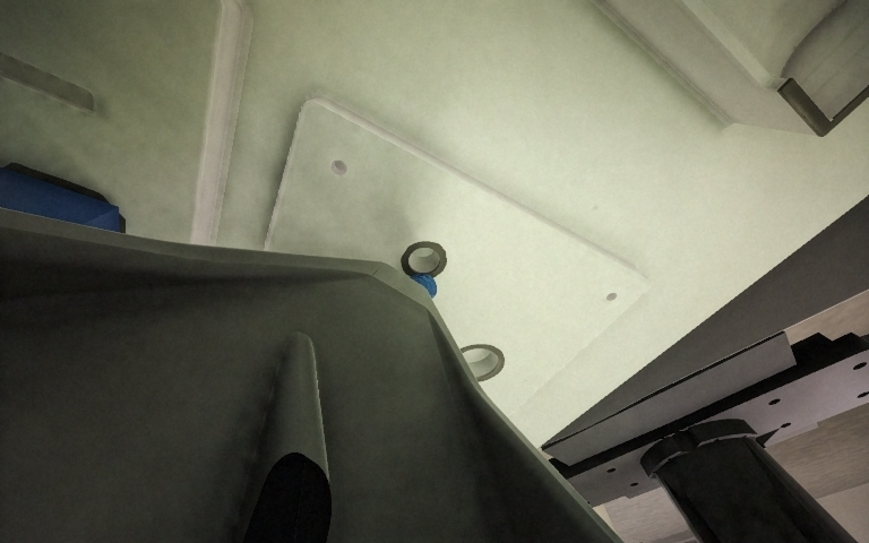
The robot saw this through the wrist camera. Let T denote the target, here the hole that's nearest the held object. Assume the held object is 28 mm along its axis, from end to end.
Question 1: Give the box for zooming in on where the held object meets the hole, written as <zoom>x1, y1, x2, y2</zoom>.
<zoom>370, 210, 490, 330</zoom>
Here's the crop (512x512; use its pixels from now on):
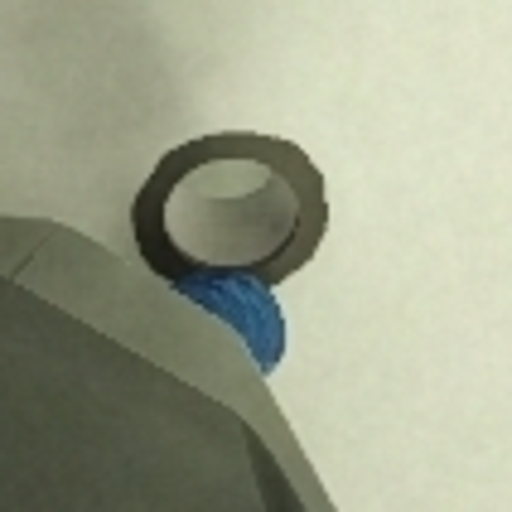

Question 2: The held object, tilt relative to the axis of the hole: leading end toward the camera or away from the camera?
Away

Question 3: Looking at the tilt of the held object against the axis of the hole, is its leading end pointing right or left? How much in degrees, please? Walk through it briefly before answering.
Leading end at [224, 330]
10 mm back along its center line: [168, 367]
If it were straight, that would be at [234, 433]
The difference has a component of 58.3 px left
At about 17.37 px/mm, that's 58.3 / 17.37 = 3.4 mm
Its tail end leans asin(3.4 / 10) = 20° that way, so its leading end points right
Final answer: 20° right

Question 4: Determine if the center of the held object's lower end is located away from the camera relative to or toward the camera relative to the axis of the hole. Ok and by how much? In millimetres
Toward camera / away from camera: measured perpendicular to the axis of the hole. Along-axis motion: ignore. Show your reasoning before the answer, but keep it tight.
Leading end at [224, 330], hole at [232, 217]
Gap along the axis ≈ 4.5 mm
Pushed straight in, it lands at [221, 289]
Its miss has a component of 70.5 px away from the camera
Scale that way ≈ 12.54 px/mm
Offset = 70.5 / 12.54 = 5.6 mm
Final answer: 5.6 mm away

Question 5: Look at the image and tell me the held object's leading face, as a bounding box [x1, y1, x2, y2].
[164, 267, 286, 391]

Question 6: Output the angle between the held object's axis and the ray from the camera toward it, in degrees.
23

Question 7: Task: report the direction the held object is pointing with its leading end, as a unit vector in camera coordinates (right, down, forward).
[0.29, -0.16, 0.94]
